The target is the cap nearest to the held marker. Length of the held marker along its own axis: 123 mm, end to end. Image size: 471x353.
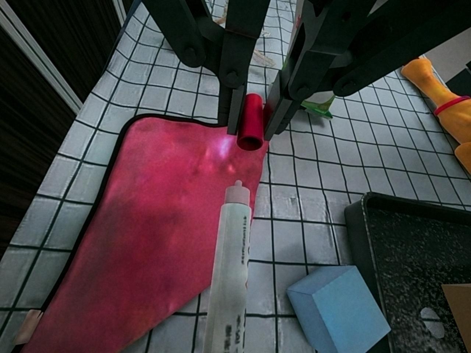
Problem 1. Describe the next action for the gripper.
Shift the held marker 5 mm to the right and 2 mm away from the viewer. Then slide it straight in.
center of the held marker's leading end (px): [238, 180]
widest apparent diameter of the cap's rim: 23 px
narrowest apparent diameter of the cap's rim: 14 px
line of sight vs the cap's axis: 54 degrees
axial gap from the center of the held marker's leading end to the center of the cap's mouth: 26 mm
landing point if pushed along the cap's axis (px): [242, 141]
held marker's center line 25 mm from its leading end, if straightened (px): [234, 227]
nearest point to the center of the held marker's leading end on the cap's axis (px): [247, 182]
